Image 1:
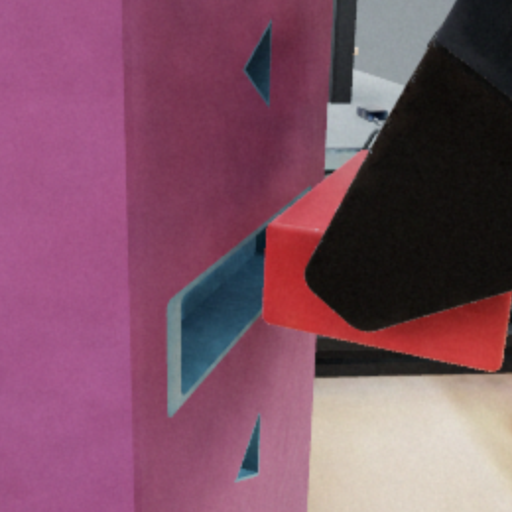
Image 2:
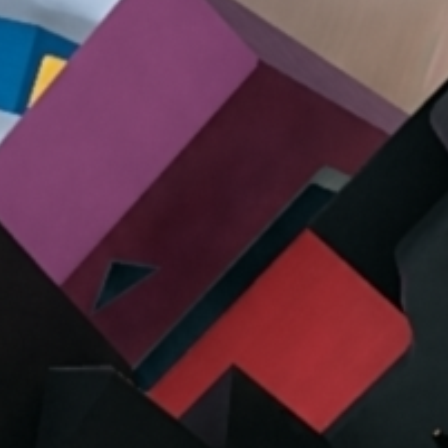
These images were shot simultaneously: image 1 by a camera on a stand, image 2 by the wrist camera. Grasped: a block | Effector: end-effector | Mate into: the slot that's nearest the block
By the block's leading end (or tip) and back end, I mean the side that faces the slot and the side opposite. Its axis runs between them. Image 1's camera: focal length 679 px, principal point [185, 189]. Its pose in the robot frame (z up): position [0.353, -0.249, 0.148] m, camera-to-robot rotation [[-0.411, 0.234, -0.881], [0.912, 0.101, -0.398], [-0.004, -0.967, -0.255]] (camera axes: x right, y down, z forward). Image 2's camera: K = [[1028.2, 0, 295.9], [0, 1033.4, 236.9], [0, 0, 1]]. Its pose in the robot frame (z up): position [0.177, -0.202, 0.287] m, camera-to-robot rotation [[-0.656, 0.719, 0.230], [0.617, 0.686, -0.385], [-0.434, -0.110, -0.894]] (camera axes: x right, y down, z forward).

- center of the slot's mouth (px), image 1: [256, 275]
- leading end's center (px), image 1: [319, 218]
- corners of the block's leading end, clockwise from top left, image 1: [264, 222], [358, 148], [353, 216], [259, 325]
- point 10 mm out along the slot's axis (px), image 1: [311, 284]
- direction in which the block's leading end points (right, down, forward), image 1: [-0.90, -0.12, 0.41]
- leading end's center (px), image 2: [243, 312]
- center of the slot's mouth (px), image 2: [226, 294]
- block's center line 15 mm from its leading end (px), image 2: [290, 371]
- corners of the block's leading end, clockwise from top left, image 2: [336, 194], [365, 206], [161, 415], [120, 419]
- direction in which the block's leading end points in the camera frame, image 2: [-0.61, -0.70, 0.37]
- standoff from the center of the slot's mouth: 10 mm
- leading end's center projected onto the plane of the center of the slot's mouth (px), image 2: [214, 275]
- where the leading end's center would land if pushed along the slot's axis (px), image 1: [266, 211]
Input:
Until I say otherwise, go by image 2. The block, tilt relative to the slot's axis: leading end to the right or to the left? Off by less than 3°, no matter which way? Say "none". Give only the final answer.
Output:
none
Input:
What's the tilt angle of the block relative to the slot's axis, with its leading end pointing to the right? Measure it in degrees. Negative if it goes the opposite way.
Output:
-0.5
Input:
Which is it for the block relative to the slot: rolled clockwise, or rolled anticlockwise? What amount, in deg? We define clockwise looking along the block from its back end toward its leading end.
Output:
0.9° clockwise
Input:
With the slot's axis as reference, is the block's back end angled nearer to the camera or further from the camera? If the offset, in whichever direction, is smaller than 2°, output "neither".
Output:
neither
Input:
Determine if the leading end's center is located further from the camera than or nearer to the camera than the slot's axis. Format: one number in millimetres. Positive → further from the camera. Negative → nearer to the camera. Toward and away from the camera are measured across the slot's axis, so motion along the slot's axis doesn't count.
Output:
-12
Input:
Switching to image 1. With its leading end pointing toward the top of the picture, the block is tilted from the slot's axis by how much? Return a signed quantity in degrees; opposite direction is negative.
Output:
0.7
